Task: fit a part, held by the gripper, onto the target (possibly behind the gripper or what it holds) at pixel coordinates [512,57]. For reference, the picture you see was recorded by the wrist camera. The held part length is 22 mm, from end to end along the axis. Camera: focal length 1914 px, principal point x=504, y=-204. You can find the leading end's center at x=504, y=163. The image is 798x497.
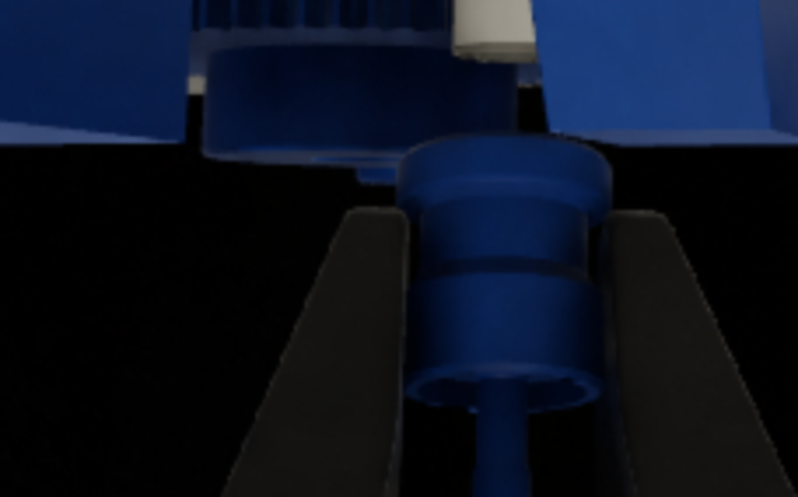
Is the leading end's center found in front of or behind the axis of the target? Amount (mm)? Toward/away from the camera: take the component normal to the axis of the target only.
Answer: Unclear from this view: probably between 10.0 mm in front and 1.0 mm behind. A closer look or another angle would help.
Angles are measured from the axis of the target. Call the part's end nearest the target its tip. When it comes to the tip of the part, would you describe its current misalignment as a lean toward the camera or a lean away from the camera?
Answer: Away
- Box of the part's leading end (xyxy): [397, 128, 611, 196]
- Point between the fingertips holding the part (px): x=518, y=224
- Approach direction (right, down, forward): [0.01, -0.97, 0.23]
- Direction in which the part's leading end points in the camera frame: [0.01, -0.87, 0.48]
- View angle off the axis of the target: 84°
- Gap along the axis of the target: 7.4 mm
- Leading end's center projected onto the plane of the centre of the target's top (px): x=505, y=54
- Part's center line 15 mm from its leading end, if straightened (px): x=501, y=395
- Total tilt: 15°
